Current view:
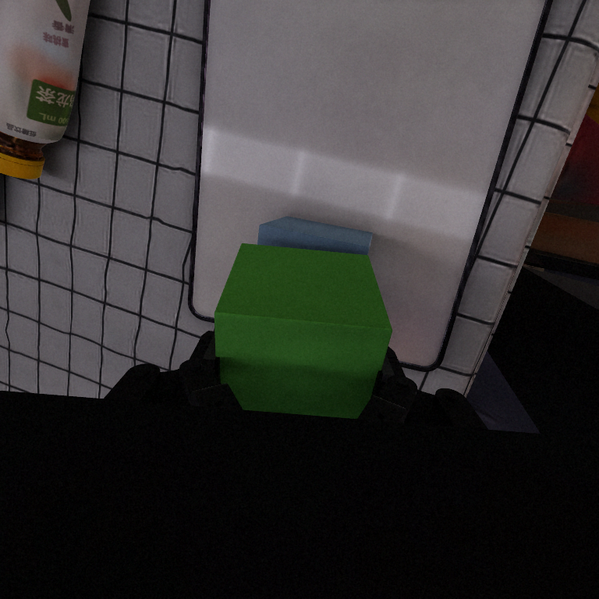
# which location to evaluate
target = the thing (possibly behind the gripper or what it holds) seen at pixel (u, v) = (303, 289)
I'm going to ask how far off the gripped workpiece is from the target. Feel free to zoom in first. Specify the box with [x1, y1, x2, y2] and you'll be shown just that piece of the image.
[200, 130, 460, 390]
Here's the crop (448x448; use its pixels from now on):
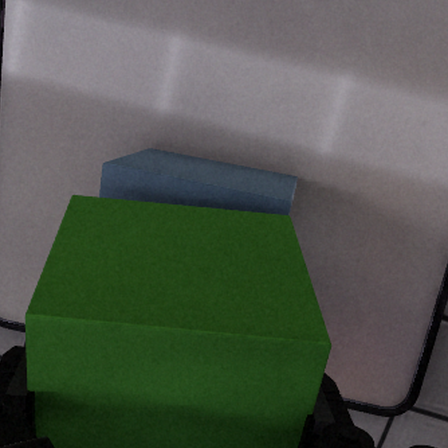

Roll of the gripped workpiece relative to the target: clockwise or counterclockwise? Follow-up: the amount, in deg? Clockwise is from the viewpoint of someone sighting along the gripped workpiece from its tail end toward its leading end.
Counterclockwise, 2.6°

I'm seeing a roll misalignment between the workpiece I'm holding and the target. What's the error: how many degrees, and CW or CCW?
2.6° CCW

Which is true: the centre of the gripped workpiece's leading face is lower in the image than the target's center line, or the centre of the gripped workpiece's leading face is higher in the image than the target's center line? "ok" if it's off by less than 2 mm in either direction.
Lower

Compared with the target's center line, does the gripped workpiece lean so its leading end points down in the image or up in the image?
Up

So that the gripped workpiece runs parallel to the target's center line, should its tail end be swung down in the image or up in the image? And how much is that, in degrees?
Up, 14.5°

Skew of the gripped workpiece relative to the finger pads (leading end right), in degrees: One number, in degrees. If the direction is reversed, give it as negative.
0.1

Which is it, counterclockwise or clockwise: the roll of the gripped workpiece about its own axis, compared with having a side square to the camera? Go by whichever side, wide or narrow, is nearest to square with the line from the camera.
Clockwise

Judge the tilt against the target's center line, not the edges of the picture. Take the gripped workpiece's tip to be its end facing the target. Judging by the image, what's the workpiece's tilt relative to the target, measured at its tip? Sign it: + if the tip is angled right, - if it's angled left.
-10.4°

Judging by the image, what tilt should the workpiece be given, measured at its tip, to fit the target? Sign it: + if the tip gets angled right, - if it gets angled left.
10.4°
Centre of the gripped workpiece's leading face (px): [171, 295]
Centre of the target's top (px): [179, 274]
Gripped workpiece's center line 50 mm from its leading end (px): [168, 387]
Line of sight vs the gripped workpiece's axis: 32.0°
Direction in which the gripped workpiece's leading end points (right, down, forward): [0.02, -0.52, 0.85]
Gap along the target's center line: 15.0 mm
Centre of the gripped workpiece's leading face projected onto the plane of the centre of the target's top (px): [180, 283]
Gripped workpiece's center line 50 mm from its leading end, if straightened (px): [134, 347]
